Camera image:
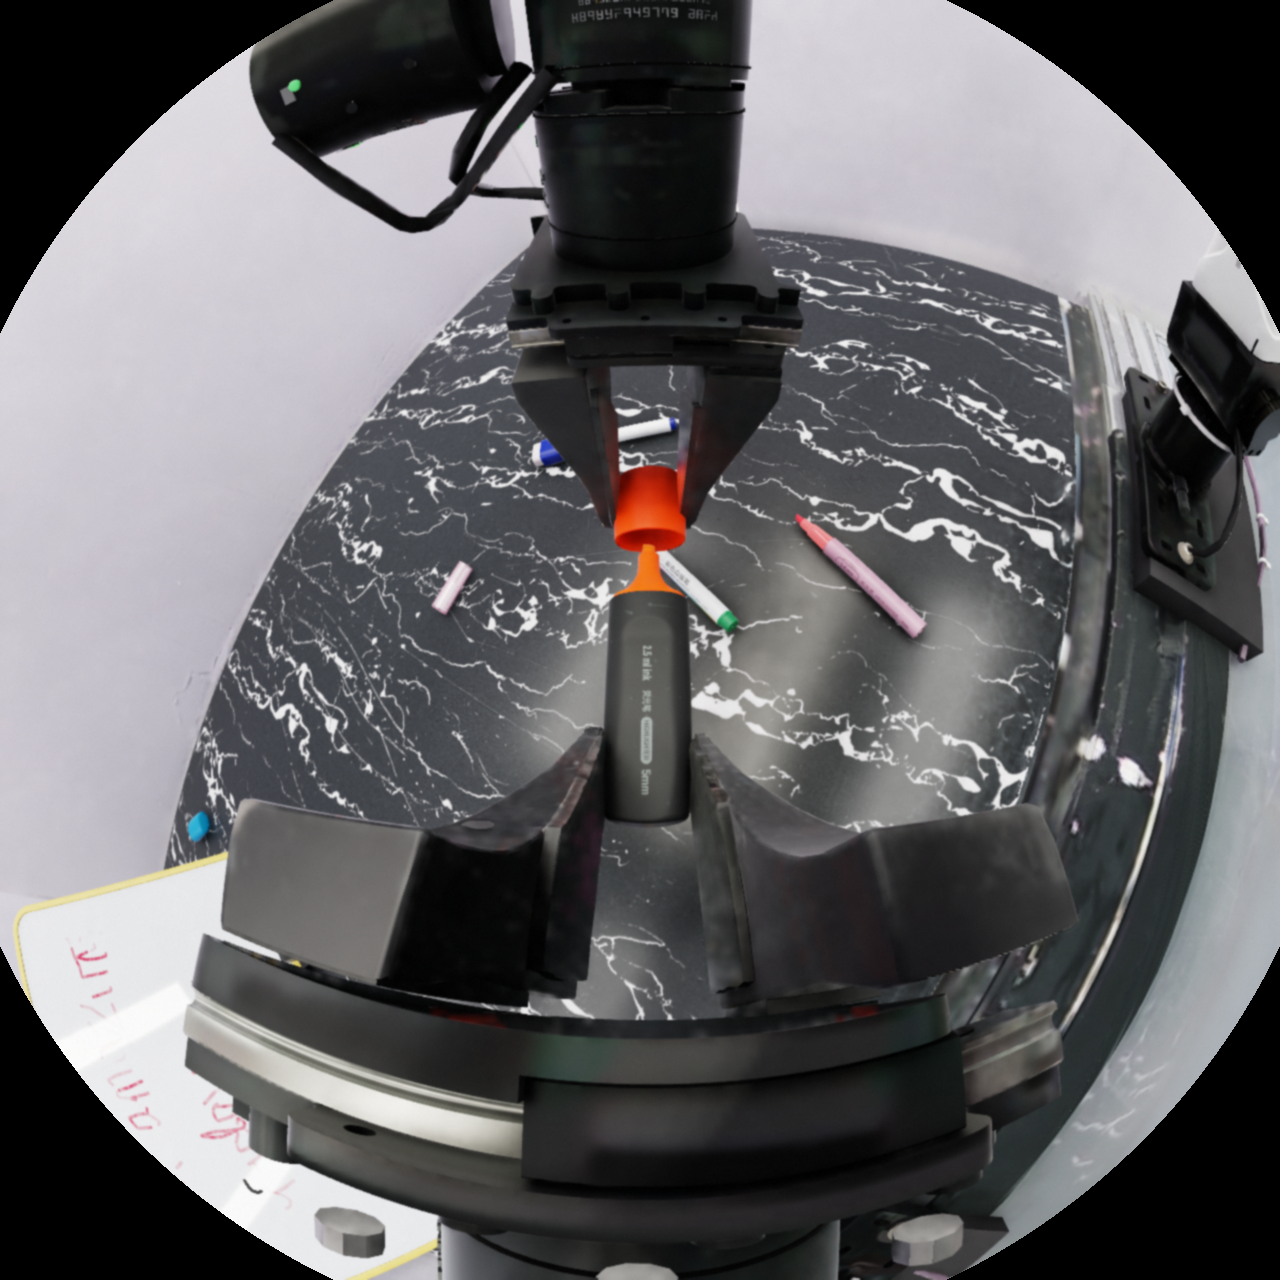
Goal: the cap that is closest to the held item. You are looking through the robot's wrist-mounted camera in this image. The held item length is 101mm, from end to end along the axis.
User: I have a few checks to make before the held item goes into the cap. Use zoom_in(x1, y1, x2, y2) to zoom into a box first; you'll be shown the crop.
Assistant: zoom_in(600, 510, 720, 630)
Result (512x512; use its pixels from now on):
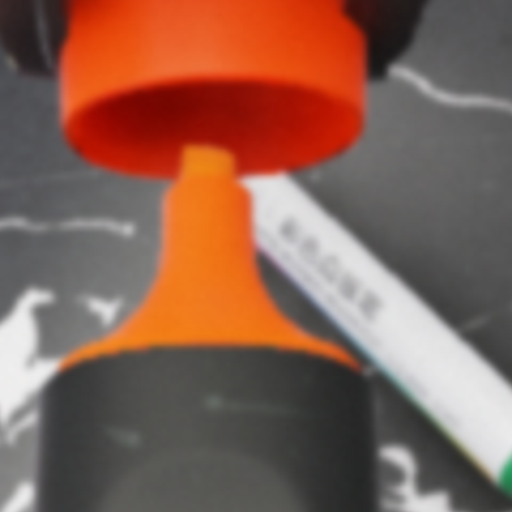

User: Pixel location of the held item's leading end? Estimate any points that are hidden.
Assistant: (208, 145)

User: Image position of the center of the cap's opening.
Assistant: (213, 129)

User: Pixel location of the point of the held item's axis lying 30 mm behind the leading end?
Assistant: (206, 431)

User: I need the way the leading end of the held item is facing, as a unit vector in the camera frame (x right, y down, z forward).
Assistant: [0.02, -0.87, 0.49]

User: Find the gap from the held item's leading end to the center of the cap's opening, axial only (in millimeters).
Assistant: 1.6 mm

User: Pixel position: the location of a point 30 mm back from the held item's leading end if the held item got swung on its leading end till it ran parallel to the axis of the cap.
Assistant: (209, 453)

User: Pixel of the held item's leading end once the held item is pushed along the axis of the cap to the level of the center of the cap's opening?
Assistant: (208, 130)

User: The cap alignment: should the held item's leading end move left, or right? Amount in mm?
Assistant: Right, 0.5 mm

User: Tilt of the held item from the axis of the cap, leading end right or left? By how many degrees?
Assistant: 0°

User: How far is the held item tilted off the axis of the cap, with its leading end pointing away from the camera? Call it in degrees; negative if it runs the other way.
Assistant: +7

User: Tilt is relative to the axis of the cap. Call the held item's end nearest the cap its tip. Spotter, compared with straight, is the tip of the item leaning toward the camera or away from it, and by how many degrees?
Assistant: Away from the camera, 7°
